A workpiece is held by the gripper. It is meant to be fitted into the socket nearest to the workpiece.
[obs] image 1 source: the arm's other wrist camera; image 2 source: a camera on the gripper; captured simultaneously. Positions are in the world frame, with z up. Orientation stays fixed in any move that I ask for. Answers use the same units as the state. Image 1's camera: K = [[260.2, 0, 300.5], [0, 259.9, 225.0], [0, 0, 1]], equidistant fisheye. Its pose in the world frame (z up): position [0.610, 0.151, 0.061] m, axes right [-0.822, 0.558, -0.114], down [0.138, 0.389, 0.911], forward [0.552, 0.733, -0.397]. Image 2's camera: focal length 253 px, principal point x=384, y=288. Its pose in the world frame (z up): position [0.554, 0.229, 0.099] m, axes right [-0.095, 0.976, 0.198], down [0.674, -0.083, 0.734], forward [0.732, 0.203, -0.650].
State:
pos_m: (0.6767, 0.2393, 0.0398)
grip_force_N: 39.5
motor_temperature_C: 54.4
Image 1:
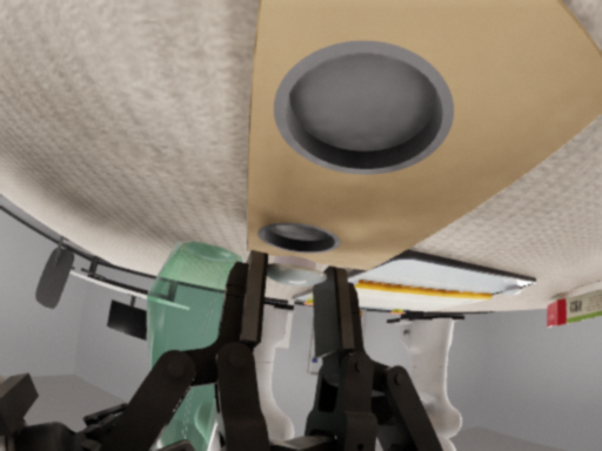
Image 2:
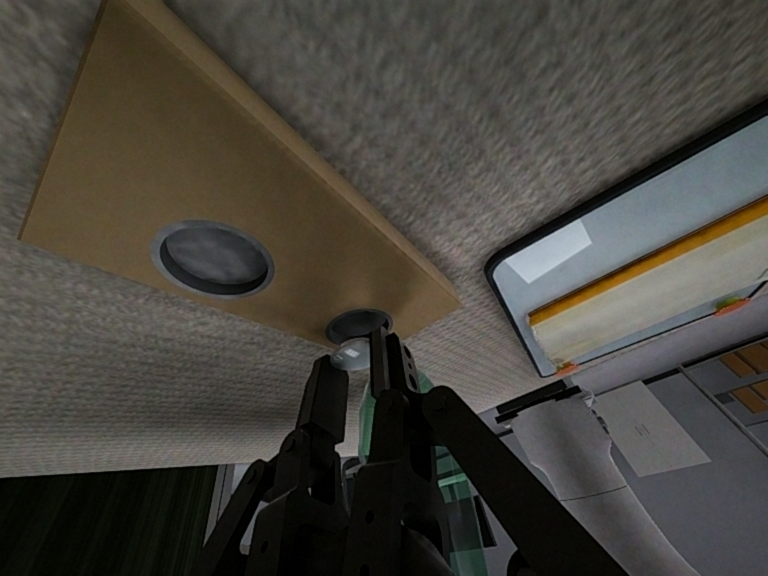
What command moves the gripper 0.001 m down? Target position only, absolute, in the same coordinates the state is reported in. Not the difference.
(0.6767, 0.2393, 0.0388)
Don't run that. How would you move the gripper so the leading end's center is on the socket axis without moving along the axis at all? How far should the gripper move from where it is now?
(0.0019, 0.0034, 0.0000)
